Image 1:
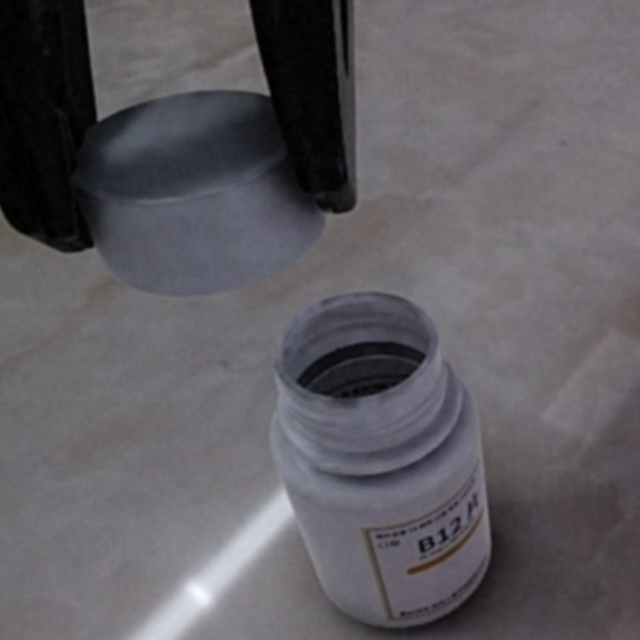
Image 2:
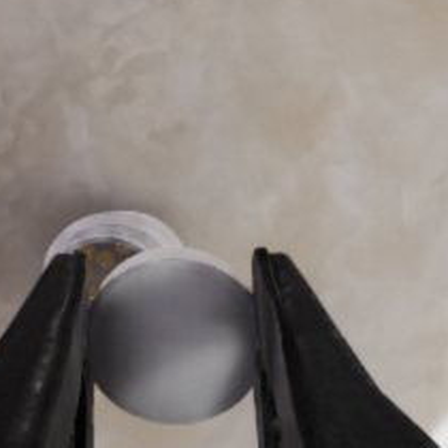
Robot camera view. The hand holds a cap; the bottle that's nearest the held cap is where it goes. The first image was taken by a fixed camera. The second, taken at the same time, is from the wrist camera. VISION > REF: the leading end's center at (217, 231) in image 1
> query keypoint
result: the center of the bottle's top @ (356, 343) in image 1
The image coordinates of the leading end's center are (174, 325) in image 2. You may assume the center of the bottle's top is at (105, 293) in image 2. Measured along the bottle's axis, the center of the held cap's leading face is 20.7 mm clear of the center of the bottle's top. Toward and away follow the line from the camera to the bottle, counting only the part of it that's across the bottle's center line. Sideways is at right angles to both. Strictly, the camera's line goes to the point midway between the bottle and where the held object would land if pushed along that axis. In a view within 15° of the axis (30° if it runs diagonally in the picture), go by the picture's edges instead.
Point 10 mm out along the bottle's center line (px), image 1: (343, 291)
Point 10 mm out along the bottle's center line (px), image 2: (98, 300)
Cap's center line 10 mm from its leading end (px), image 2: (174, 341)
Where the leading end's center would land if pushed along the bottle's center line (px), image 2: (176, 307)
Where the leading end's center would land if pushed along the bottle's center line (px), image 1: (258, 347)

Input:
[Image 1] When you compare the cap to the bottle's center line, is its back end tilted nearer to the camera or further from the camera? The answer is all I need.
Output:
Further

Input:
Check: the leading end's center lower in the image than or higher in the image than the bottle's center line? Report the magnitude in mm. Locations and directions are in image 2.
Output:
2.4 mm lower
